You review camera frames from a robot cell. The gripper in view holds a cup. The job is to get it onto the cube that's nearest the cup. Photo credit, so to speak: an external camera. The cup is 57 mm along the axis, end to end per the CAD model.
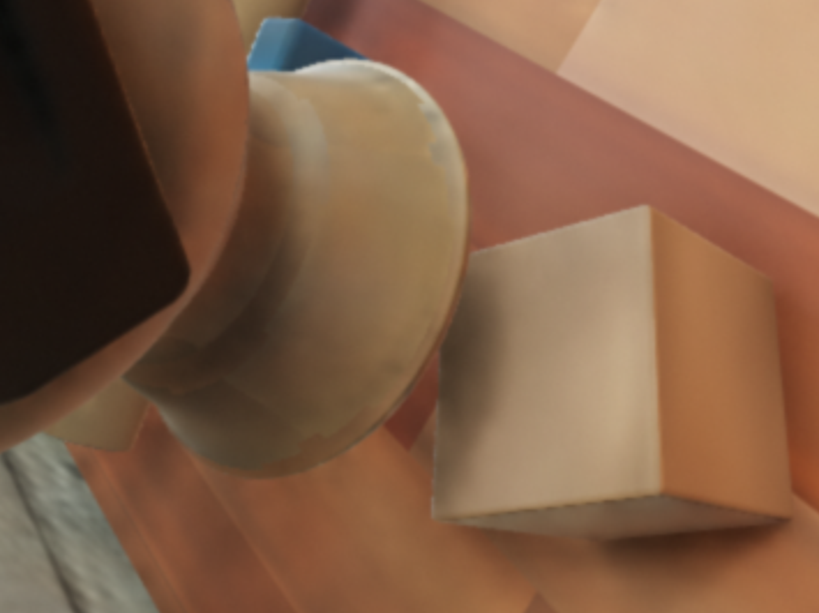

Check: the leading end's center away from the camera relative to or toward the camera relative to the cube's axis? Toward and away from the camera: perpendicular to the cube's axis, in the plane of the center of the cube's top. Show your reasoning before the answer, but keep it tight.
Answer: Leading end at (308, 262), cube at (538, 362)
Gap along the axis ≈ 19.9 mm
Pushed straight on, it lands at (445, 311)
Its miss has a component of 104.7 px away from the camera
Scale that way ≈ 6.82 px/mm
Offset = 104.7 / 6.82 = 15.4 mm
=> Away

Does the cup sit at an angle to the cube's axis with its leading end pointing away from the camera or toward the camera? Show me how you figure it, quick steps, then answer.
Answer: If it were straight, the cup would be seen about 53° from end-on
It's seen about 48° from end-on
Its back end leans 53 - 48 = 5° toward the camera, so its leading end points away from the camera
=> Away
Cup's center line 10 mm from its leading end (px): (228, 234)
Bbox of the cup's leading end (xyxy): [161, 69, 480, 478]
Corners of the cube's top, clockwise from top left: (443, 255), (652, 201), (659, 498), (427, 519)
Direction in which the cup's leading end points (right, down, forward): [0.47, 0.31, 0.82]
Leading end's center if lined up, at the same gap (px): (402, 316)
